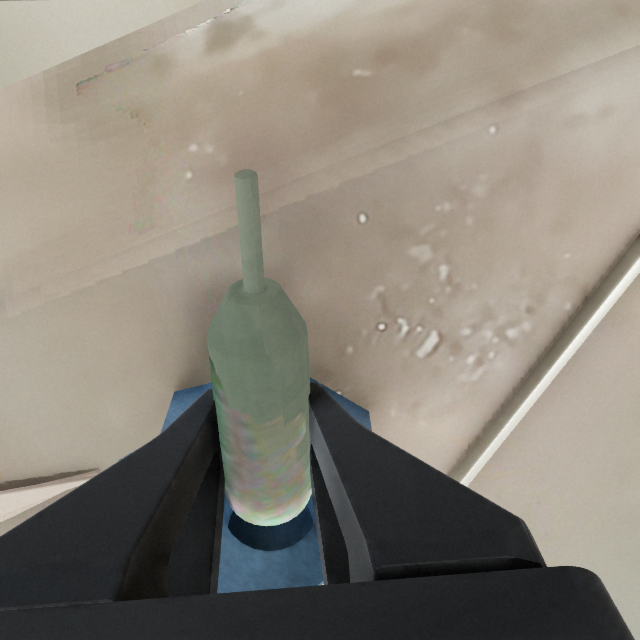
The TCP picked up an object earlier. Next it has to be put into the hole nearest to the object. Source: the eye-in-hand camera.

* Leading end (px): (269, 492)
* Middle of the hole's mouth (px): (270, 499)
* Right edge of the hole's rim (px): (320, 498)
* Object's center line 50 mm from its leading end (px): (257, 329)
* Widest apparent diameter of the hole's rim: 101 px
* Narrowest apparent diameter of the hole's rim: 98 px
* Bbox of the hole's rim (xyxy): [220, 452, 320, 551]
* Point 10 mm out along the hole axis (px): (270, 486)
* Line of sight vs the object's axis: 38.7°
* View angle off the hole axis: 17.7°
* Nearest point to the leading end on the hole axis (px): (270, 491)
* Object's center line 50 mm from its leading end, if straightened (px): (269, 400)
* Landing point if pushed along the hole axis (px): (269, 500)
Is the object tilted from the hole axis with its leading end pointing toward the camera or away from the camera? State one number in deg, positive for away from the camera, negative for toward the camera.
-20.3
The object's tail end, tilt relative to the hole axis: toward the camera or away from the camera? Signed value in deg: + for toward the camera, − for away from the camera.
-20.3
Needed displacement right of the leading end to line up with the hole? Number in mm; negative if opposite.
+0.3
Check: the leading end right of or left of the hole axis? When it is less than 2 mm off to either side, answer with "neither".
neither
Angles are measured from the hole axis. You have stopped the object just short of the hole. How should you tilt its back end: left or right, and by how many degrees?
Right, 2.6°
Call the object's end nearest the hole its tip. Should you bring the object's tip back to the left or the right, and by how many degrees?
The left, 2.6°
